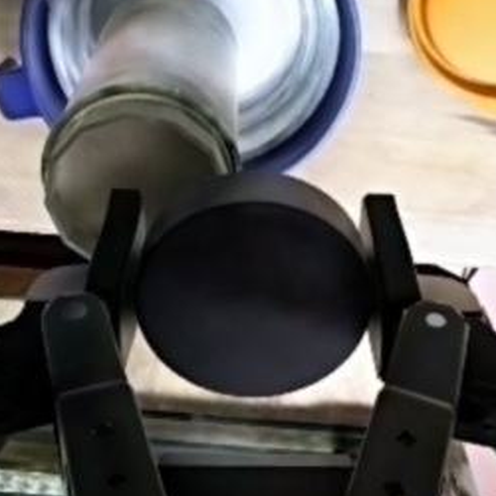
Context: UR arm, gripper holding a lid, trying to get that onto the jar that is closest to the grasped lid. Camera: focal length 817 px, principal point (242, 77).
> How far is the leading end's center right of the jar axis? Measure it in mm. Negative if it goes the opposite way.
27.9
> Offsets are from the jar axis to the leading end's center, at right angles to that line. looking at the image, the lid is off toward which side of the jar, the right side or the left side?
the right side
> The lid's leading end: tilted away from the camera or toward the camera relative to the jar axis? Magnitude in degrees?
0°
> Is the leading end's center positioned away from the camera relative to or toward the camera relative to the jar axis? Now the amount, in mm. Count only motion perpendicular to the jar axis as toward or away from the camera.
Away, 5.9 mm
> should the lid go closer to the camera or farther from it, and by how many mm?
closer to the camera, 5.9 mm
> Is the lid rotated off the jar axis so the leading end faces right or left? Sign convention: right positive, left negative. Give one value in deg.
1
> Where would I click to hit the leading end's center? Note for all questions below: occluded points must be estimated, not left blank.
(253, 270)
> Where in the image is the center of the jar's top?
(136, 197)
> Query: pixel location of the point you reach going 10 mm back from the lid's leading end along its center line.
(253, 298)
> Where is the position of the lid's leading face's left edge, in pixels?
(140, 260)
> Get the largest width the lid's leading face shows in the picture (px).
226 px
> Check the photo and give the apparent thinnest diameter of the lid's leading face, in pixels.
190 px
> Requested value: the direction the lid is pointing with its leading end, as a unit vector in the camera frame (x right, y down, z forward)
[0.01, -0.37, 0.93]
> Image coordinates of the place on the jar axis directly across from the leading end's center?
(128, 237)
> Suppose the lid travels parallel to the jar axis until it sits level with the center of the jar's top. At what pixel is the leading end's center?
(251, 229)
